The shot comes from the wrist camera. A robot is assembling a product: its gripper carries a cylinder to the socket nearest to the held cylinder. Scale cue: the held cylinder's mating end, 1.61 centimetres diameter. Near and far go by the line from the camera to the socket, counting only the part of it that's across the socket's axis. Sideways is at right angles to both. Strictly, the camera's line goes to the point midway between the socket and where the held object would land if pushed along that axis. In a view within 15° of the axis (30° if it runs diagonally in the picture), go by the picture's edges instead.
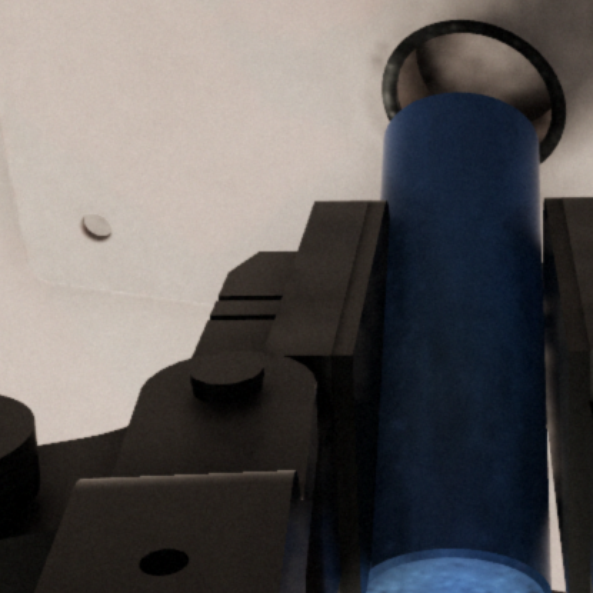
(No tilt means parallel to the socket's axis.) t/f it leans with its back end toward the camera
false

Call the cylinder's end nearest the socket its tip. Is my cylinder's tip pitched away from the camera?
No.

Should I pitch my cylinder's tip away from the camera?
Yes.

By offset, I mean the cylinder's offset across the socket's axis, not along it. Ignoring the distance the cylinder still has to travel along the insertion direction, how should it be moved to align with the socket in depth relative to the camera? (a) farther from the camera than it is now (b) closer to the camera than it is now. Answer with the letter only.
b

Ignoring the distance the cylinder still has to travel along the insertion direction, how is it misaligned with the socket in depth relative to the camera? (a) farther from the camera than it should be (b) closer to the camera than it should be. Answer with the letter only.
a

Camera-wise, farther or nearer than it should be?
Farther

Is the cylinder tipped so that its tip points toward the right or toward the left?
Its tip points toward the left.
